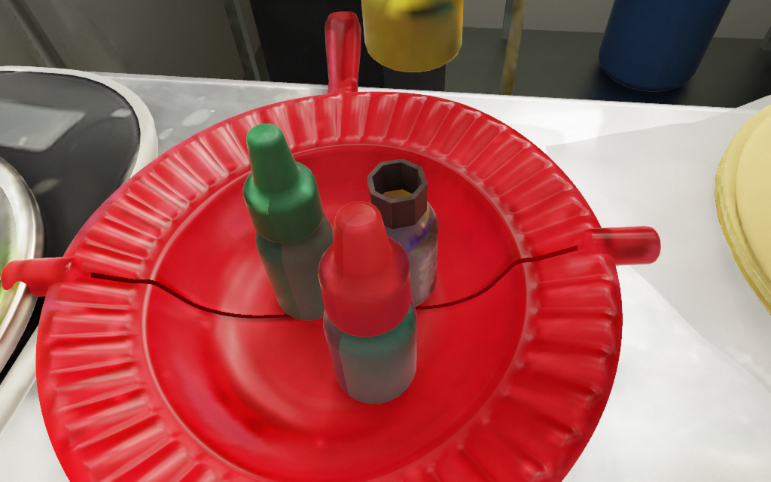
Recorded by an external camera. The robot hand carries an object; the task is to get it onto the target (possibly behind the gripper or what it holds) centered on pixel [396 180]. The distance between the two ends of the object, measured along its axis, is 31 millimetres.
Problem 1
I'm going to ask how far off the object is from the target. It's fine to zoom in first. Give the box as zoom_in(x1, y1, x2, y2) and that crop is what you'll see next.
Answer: zoom_in(270, 0, 560, 290)
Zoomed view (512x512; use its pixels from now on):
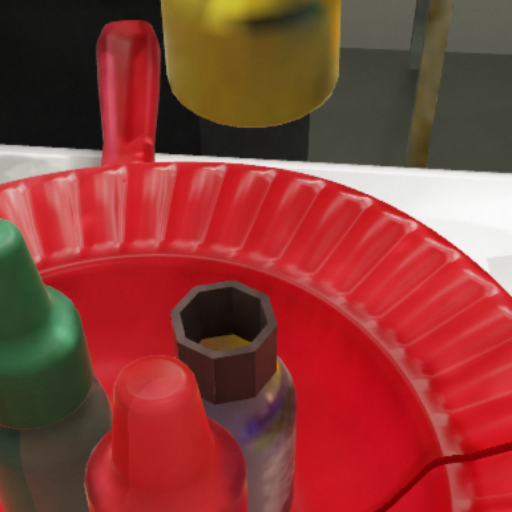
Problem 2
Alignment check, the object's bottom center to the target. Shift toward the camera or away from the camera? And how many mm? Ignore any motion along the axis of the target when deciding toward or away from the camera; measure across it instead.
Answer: Toward, 2.5 mm
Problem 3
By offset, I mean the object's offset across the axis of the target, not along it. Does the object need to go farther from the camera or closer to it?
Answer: Closer to the camera, by 2.5 mm.
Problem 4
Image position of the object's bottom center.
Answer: (252, 79)
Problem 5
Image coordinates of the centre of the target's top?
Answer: (223, 317)
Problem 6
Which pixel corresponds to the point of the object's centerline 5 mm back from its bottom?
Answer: (252, 41)
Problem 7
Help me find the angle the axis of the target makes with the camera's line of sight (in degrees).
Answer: 44°
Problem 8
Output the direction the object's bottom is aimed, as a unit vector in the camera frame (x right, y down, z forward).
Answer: [0.05, 0.60, 0.80]
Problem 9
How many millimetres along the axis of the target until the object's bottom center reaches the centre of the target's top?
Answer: 39.1 mm
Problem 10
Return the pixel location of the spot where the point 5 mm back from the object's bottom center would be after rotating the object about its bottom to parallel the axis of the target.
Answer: (252, 41)
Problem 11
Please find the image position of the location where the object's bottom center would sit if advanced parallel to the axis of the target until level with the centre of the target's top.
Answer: (254, 305)
